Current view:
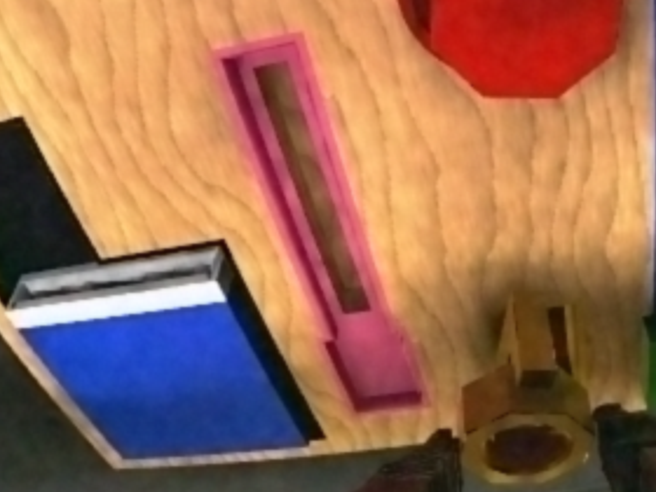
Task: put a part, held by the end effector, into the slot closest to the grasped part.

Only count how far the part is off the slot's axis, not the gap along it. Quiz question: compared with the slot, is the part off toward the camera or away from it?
Toward it
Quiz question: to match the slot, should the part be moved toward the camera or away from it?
Away from it
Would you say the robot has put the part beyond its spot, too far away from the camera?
No
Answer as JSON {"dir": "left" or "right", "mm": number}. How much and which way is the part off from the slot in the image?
{"dir": "left", "mm": 9.2}
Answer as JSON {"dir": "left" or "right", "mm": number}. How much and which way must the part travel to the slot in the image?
{"dir": "right", "mm": 9.2}
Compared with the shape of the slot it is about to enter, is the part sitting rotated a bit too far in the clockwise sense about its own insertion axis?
Yes
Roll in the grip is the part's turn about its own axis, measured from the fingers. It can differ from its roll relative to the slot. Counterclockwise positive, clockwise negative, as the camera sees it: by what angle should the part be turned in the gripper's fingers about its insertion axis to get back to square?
12°
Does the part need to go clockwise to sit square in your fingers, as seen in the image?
No
